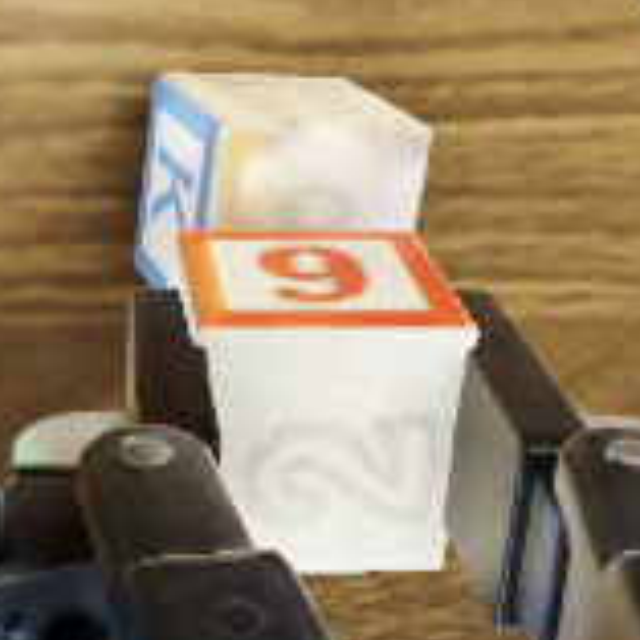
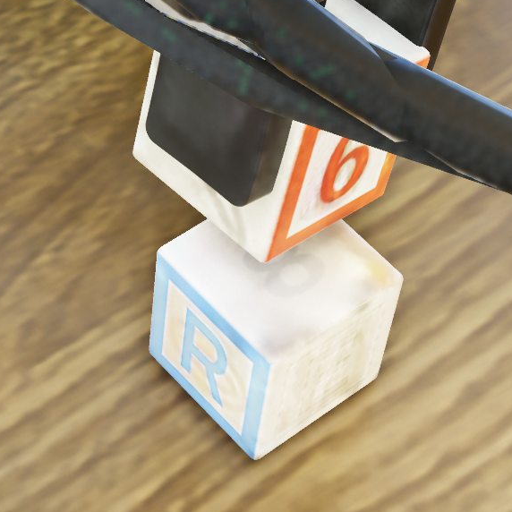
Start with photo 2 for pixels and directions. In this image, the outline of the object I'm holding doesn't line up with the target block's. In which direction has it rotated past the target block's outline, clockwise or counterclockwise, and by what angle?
Counterclockwise, 4°.
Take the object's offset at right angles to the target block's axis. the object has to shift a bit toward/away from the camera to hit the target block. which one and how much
toward, 11.4 mm
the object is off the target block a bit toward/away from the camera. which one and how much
away, 11.4 mm
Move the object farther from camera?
No
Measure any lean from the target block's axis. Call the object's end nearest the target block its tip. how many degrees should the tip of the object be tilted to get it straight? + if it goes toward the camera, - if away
-9°
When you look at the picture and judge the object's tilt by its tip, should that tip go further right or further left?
The tip should go further right.
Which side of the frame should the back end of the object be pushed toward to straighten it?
Left
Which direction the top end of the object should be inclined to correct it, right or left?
It should be inclined to the left.
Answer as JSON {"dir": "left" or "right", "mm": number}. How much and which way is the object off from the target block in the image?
{"dir": "left", "mm": 5.4}
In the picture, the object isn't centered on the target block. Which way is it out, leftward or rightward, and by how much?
Leftward, 5.4 mm
